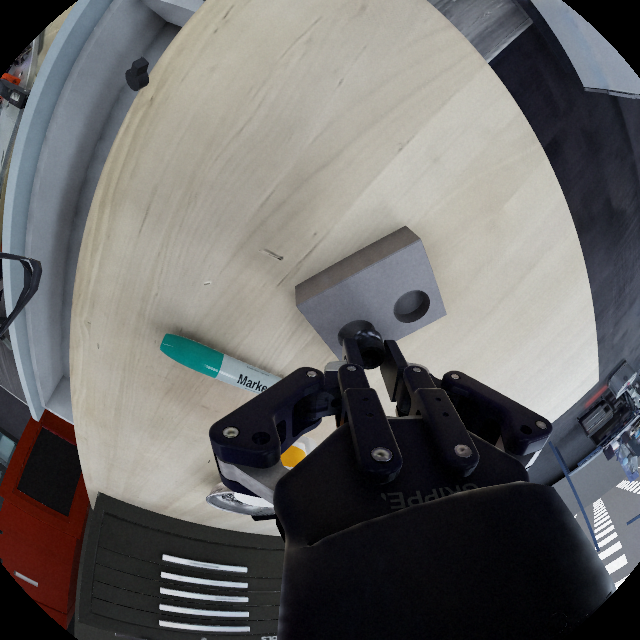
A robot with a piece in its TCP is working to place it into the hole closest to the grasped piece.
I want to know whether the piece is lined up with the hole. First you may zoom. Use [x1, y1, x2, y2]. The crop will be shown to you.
[320, 270, 420, 370]
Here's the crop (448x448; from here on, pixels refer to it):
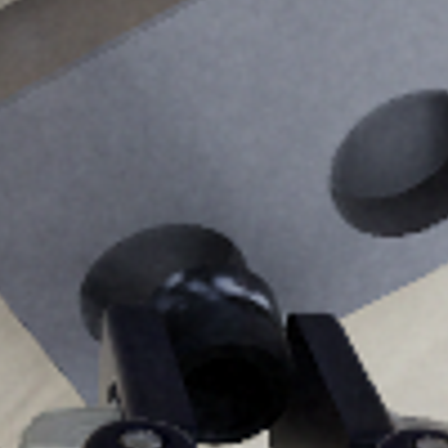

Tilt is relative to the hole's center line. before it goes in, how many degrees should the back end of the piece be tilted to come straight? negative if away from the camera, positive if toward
-6.9°

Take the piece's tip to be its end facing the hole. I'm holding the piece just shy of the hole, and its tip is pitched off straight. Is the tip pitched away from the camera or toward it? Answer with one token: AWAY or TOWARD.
AWAY

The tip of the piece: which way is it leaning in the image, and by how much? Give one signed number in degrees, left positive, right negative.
-5.2°

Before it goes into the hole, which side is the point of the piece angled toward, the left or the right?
It's angled toward the right.

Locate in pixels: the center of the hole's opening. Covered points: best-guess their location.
(164, 293)

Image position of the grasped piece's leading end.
(210, 321)

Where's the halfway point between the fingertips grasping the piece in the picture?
(216, 370)

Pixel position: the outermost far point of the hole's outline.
(184, 352)

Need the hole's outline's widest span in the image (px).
174 px

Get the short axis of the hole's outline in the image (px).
128 px

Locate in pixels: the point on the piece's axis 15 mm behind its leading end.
(222, 387)

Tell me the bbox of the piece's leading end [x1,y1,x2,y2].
[140, 264, 279, 375]

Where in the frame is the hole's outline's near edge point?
(142, 229)

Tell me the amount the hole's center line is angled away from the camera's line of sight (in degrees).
42.1°

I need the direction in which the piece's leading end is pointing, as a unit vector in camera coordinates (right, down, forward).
[0.03, -0.53, 0.85]

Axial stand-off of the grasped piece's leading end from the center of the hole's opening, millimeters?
7.9 mm

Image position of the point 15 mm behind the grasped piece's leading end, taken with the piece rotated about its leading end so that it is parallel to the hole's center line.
(234, 393)

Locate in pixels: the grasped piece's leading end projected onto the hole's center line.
(175, 328)

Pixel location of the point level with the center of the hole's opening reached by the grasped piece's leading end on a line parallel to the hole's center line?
(198, 286)
